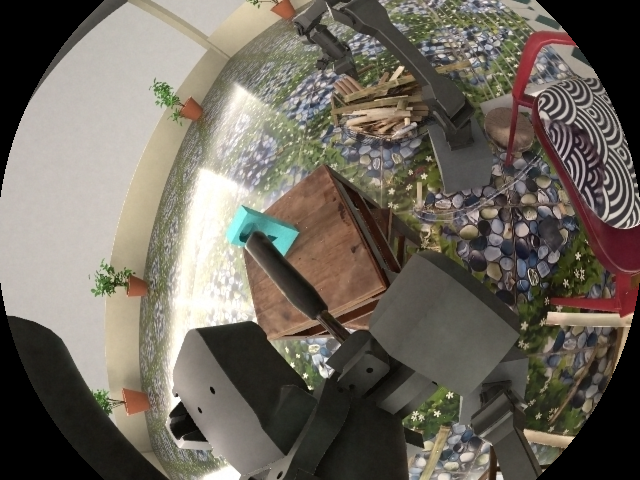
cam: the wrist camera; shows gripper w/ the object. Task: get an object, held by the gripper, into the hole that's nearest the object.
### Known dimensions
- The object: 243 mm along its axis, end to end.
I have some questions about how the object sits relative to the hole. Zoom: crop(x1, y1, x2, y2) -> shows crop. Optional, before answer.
crop(210, 190, 320, 300)
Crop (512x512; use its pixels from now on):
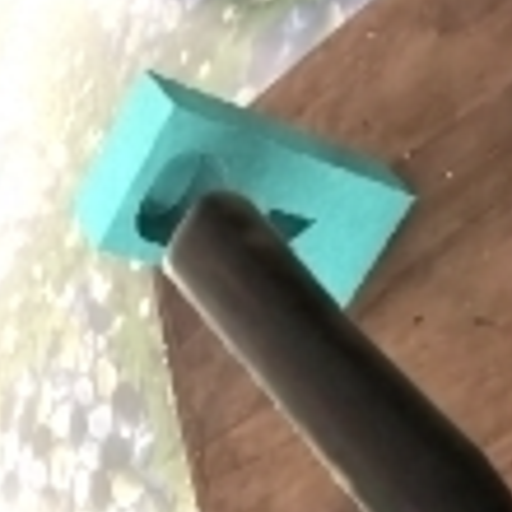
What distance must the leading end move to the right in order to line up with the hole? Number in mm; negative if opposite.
0.3
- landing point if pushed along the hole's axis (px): (172, 187)
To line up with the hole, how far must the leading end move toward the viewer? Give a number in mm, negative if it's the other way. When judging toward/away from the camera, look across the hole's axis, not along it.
-5.9
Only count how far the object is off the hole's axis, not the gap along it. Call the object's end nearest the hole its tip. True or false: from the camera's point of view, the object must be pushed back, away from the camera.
True
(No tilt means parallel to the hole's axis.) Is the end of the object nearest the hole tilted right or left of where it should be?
left
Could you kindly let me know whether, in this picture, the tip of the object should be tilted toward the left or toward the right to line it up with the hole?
The tip should be tilted toward the right.
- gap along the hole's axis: 23.9 mm
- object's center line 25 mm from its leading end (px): (250, 287)
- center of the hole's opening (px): (182, 199)
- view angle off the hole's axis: 40.0°
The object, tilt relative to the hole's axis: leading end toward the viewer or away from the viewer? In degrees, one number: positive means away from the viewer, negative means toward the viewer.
-1.4
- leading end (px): (206, 233)
